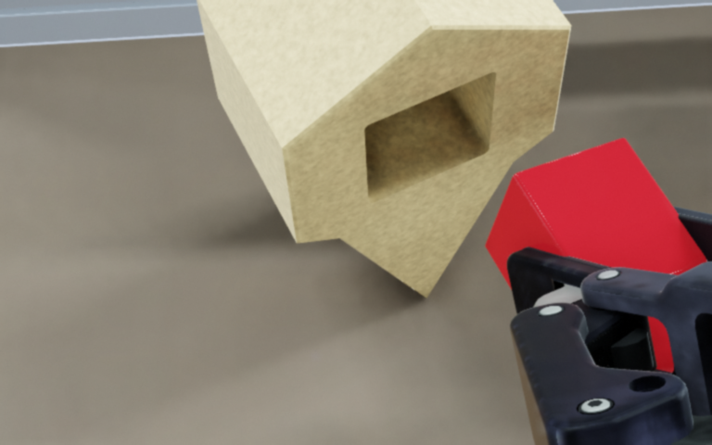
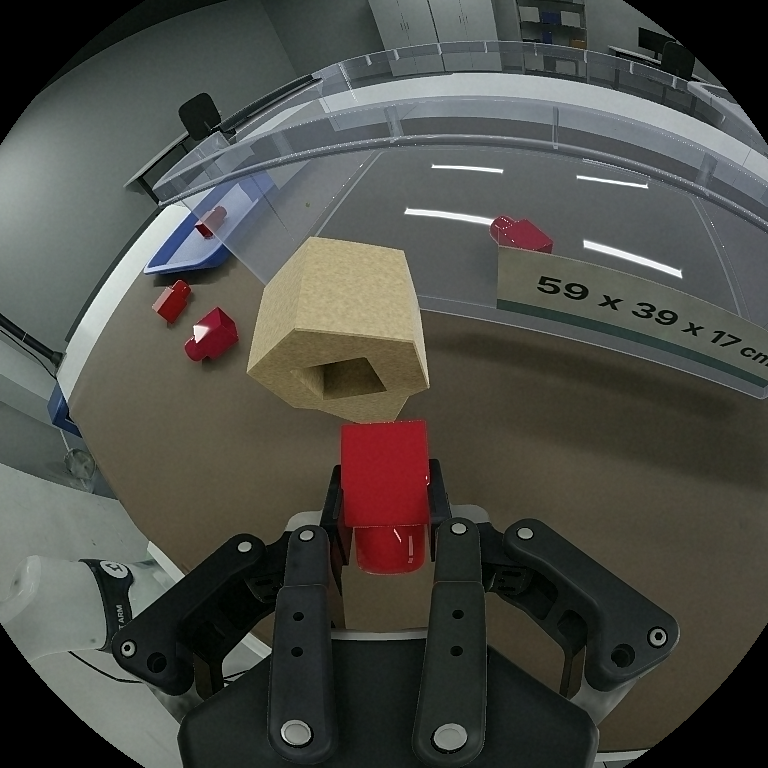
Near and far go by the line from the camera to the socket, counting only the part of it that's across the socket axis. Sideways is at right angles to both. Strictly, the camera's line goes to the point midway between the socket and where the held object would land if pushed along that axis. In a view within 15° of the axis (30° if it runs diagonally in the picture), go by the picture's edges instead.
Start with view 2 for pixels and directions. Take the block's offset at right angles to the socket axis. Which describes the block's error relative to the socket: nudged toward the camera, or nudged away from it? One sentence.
It's nudged toward the camera.

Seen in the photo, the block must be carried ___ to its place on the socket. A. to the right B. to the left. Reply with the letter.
B

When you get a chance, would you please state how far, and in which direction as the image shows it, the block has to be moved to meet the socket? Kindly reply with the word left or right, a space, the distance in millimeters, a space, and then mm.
left 19.3 mm

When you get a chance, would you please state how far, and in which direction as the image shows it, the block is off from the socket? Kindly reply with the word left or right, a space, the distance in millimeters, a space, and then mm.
right 19.3 mm
